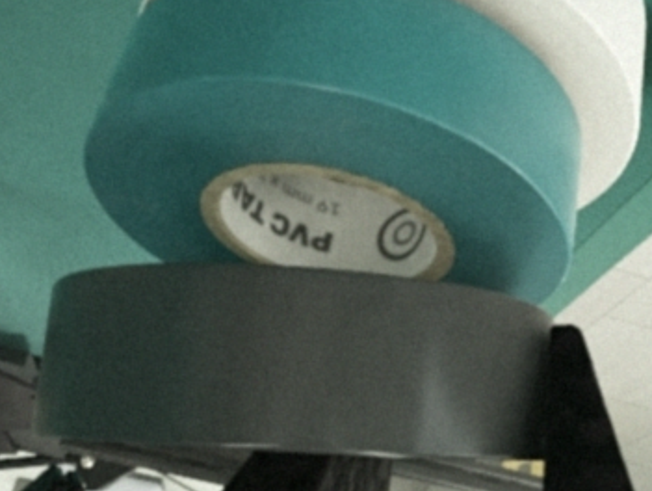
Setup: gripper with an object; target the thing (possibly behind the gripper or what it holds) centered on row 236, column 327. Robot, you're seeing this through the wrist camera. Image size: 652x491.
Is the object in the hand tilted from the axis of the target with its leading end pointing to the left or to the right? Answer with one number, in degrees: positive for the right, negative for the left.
-9
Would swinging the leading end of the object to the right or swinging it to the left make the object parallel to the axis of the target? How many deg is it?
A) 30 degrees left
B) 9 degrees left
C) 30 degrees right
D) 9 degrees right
D
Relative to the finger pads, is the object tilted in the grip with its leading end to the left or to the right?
left
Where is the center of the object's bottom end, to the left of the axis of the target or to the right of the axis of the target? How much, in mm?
right, 0.4 mm
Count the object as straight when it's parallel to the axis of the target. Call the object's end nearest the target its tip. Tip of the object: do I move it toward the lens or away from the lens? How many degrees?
Away from the lens, 14°
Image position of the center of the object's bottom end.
(312, 308)
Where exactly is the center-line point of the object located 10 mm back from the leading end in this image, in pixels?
(306, 381)
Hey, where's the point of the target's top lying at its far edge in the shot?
(306, 323)
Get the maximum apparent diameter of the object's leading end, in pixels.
503 px
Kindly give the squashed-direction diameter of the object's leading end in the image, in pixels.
71 px
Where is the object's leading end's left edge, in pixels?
(59, 290)
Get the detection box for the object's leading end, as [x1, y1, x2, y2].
[53, 259, 554, 338]
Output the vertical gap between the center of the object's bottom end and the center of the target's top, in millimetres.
11.6 mm
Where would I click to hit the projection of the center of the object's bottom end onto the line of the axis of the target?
(309, 309)
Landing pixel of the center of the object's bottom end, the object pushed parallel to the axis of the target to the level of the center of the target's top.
(330, 236)
